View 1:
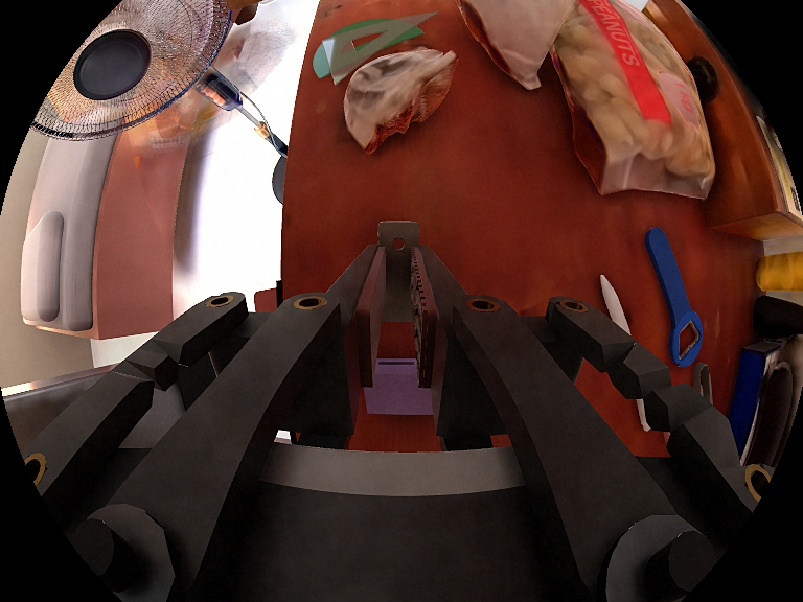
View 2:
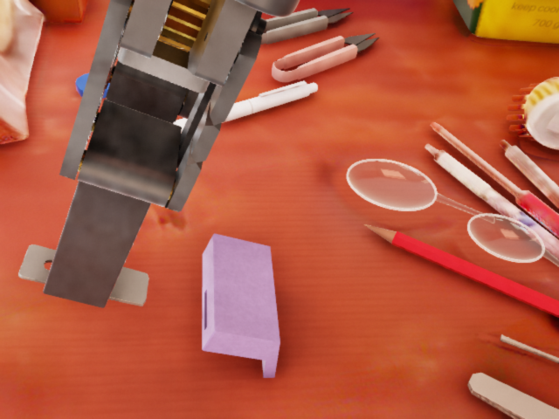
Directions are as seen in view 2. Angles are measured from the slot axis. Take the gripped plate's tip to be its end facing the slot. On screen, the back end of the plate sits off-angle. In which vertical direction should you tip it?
Down
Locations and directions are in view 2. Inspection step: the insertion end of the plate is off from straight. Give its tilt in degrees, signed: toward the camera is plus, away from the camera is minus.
2°
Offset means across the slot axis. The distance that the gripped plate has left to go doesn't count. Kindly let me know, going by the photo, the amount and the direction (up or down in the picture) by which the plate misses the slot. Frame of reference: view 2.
Up, 3.3 mm
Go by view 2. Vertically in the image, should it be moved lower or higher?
Lower
